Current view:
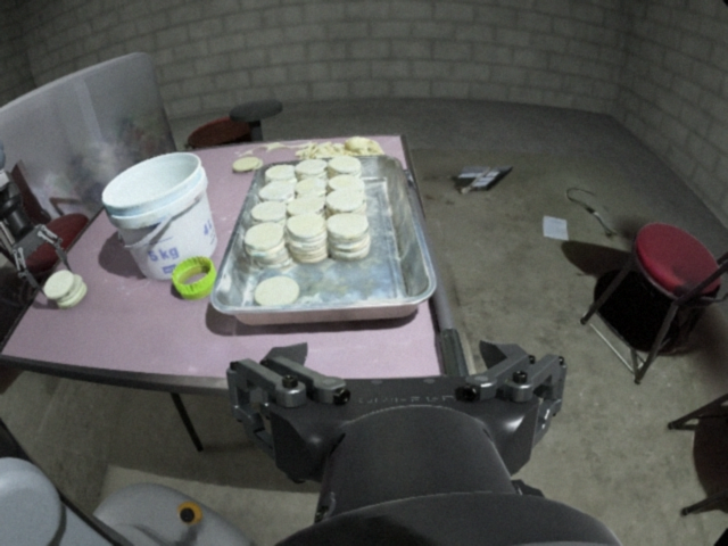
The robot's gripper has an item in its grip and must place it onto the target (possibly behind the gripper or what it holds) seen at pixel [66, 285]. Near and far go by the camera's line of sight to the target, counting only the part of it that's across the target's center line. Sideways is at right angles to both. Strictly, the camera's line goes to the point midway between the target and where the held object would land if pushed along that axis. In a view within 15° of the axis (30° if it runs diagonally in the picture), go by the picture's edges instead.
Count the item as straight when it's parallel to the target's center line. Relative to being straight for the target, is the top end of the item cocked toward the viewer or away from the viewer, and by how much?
Toward the viewer, 9°

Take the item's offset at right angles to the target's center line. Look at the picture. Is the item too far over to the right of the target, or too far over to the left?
left

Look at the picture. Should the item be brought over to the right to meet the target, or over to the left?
right
